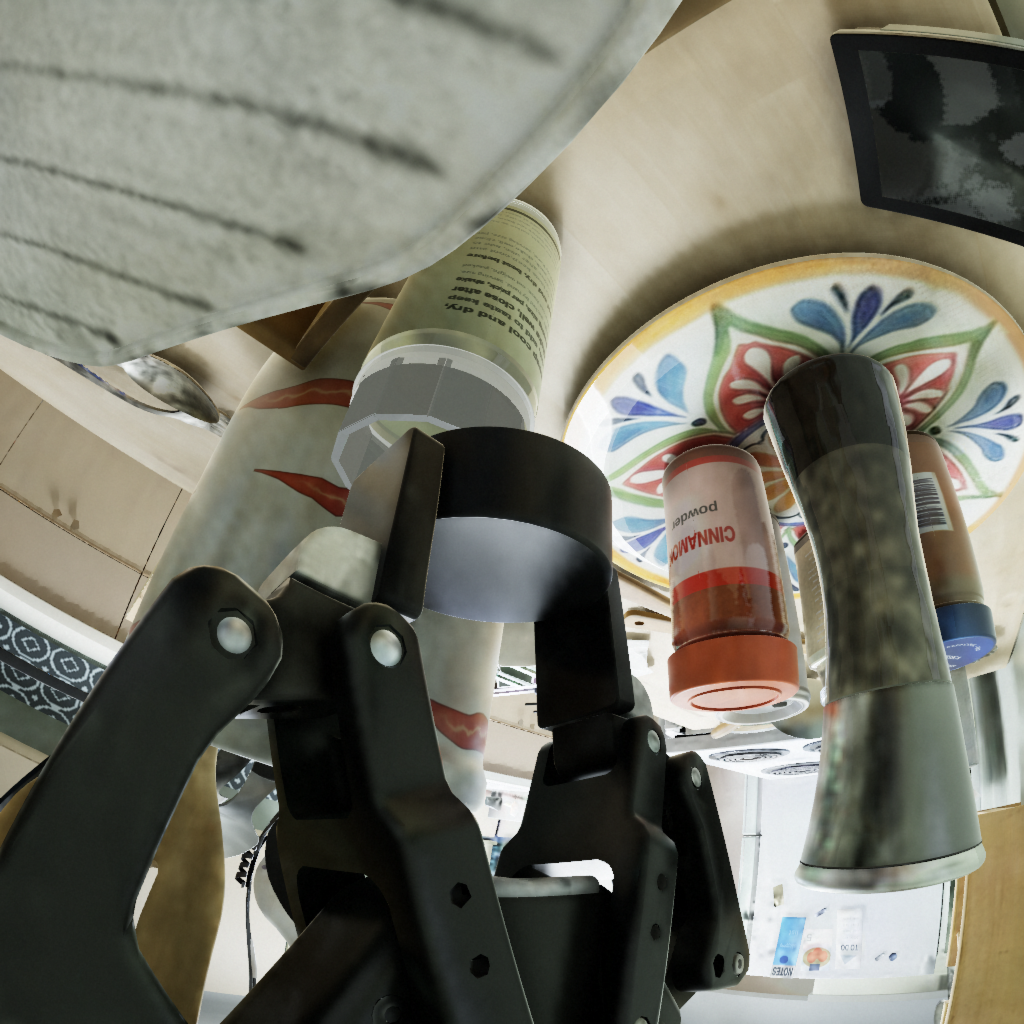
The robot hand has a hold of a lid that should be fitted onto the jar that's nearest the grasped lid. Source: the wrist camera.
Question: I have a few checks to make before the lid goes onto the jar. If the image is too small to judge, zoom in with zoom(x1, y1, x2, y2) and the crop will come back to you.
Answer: zoom(180, 170, 710, 700)
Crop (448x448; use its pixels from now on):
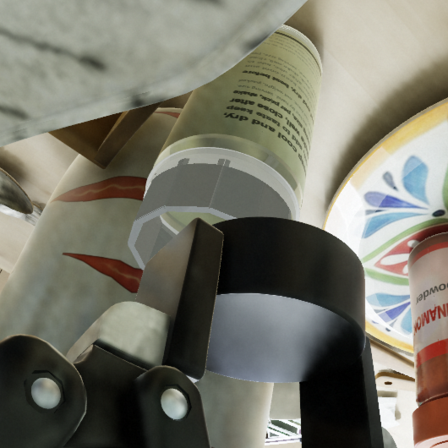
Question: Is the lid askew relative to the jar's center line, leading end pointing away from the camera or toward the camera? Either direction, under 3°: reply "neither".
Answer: neither
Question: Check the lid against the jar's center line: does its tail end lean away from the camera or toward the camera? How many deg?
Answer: 1° toward
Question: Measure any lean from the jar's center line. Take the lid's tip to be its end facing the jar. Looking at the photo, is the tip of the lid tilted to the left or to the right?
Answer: To the left.
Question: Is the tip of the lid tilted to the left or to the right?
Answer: The tip is tilted to the left.
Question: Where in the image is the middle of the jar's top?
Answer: (204, 262)
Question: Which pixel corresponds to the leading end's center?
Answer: (268, 279)
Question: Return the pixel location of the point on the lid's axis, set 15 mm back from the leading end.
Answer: (263, 329)
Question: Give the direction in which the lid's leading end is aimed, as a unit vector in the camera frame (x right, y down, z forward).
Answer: [0.07, -0.83, 0.56]
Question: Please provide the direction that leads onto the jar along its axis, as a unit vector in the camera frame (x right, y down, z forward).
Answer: [0.14, -0.83, 0.54]
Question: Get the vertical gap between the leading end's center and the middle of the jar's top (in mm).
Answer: 2.2
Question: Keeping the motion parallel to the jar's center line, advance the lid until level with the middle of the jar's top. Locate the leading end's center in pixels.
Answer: (270, 272)
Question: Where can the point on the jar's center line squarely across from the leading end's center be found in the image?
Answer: (202, 268)
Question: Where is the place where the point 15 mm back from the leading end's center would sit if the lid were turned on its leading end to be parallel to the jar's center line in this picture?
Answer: (259, 329)
